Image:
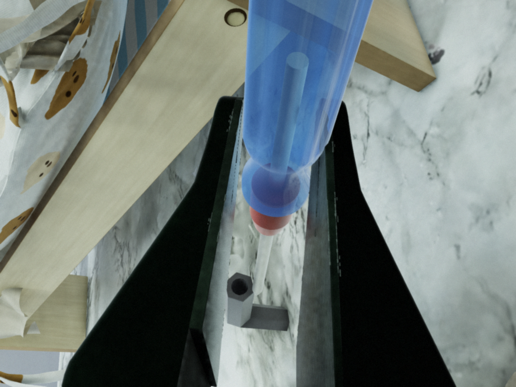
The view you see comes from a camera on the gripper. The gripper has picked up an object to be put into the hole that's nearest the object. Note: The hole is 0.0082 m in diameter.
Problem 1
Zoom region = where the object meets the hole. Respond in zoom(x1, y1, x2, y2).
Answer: zoom(200, 240, 300, 340)
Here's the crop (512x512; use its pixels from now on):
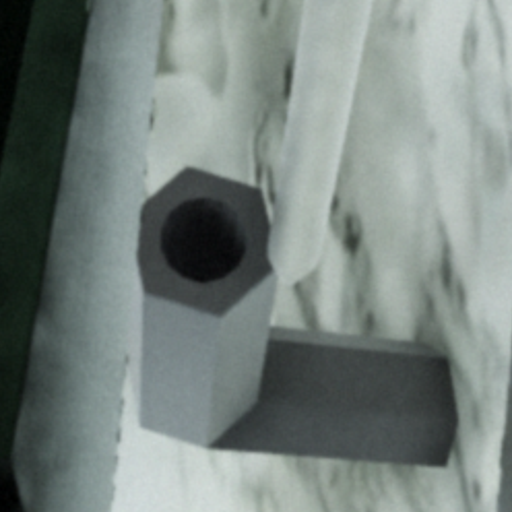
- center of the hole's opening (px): (203, 239)
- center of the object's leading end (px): (289, 278)
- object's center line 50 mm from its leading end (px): (323, 85)
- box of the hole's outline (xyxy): [160, 197, 246, 282]
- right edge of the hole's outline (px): (247, 245)
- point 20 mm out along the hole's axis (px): (209, 168)
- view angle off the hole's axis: 18°
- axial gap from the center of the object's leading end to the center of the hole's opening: 2 mm
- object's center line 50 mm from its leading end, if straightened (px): (324, 83)
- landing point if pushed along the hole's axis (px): (287, 285)

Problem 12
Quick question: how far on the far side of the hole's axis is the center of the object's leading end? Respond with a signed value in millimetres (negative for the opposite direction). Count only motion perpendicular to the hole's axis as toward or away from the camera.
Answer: -3

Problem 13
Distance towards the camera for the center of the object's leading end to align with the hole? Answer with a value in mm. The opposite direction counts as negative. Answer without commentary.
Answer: -3

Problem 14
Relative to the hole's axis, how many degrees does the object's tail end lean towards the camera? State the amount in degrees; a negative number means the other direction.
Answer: 0

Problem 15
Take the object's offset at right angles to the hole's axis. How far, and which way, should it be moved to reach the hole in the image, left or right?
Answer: 8 mm left

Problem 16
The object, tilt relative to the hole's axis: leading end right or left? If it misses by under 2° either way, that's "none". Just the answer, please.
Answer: none
